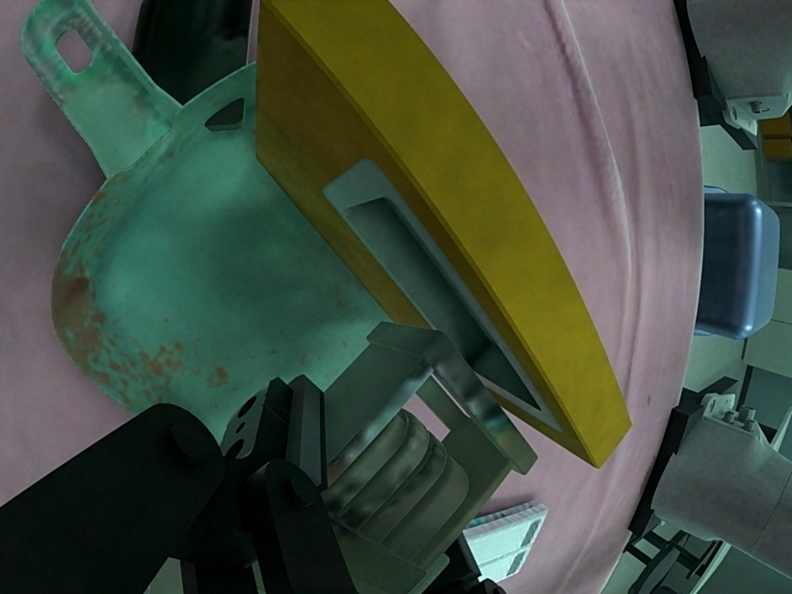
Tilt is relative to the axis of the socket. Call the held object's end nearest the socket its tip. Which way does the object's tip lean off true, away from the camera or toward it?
Away

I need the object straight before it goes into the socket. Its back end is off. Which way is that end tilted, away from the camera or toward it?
Toward the camera.

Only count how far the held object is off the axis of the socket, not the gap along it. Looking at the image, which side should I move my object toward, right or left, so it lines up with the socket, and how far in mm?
Left, 18.7 mm

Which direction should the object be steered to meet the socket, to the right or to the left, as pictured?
It should be steered to the left.

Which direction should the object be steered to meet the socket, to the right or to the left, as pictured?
It should be steered to the left.

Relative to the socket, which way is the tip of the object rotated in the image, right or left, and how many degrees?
Left, 5 degrees

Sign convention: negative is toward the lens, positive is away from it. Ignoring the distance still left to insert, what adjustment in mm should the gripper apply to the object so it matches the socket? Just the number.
-23.4

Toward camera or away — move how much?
23.4 mm toward the camera.
